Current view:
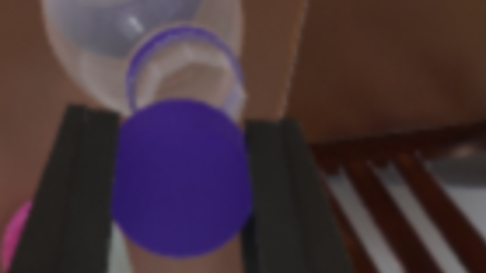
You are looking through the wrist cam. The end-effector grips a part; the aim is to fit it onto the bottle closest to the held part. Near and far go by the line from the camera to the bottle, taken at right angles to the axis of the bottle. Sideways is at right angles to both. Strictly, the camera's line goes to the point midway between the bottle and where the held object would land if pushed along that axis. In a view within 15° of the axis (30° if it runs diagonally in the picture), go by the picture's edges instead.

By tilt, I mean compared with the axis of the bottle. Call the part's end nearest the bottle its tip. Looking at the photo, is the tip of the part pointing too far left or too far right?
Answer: It's pointing too far right.
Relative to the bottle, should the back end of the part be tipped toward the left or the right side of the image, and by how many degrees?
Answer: Toward the right side, 12 degrees
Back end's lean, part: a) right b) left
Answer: b
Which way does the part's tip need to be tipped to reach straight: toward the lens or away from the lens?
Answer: Toward the lens, by 6°.
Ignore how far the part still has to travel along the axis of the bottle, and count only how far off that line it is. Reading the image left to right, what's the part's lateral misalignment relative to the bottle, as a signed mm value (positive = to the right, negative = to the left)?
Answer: -9.6 mm
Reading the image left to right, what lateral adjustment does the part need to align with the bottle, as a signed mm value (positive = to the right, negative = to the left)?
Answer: +9.6 mm
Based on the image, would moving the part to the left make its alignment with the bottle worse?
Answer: Yes
